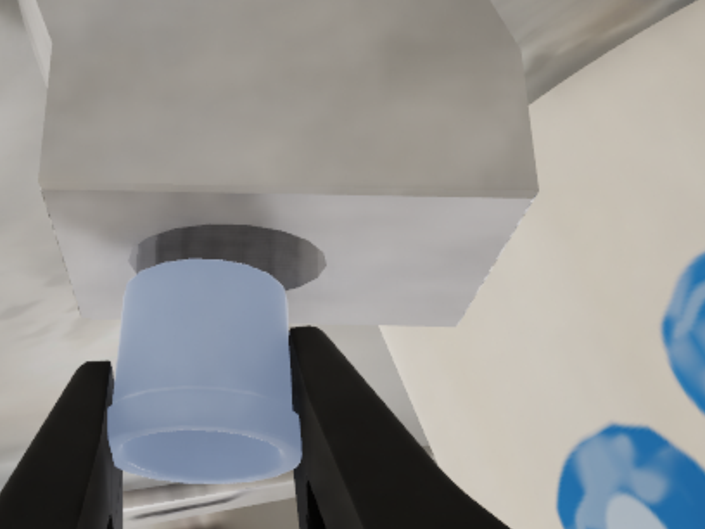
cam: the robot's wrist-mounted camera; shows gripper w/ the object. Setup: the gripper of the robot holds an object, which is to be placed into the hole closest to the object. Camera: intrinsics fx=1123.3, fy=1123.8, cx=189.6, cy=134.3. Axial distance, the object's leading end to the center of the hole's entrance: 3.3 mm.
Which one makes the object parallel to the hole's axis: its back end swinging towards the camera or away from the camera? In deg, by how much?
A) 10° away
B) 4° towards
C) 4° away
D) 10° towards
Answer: C
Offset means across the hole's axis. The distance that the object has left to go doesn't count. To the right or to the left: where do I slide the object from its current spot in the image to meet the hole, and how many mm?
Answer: To the right, 2.2 mm
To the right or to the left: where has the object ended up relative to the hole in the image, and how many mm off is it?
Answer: To the left, 2.2 mm
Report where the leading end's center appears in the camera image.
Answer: [205, 292]
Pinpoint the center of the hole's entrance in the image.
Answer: [227, 263]
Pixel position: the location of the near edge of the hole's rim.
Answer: [228, 223]
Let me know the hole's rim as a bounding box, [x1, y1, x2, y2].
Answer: [128, 224, 326, 296]
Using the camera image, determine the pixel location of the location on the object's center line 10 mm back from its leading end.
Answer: [202, 386]
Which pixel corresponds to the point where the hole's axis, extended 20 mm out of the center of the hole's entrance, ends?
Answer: [224, 458]
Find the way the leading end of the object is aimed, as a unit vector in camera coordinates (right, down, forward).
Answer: [0.03, -0.84, 0.54]
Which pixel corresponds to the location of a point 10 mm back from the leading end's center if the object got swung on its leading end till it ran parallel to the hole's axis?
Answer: [203, 388]
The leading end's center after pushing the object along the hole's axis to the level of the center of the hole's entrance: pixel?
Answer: [206, 262]
